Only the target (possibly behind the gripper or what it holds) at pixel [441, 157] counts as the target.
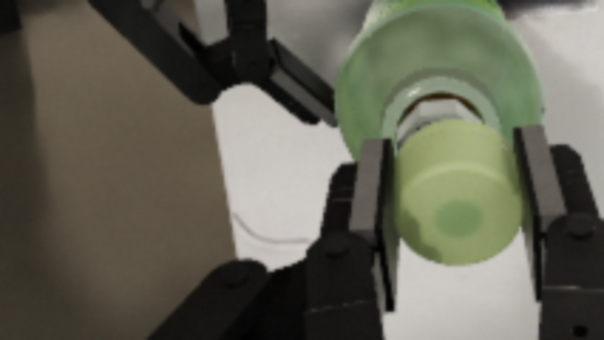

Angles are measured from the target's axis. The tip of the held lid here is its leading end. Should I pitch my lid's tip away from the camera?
Yes.
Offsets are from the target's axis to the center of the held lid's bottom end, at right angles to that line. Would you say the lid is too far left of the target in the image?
No
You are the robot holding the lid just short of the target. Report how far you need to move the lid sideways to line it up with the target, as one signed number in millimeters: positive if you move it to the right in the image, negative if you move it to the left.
-3.0 mm
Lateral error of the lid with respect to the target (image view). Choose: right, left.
Right
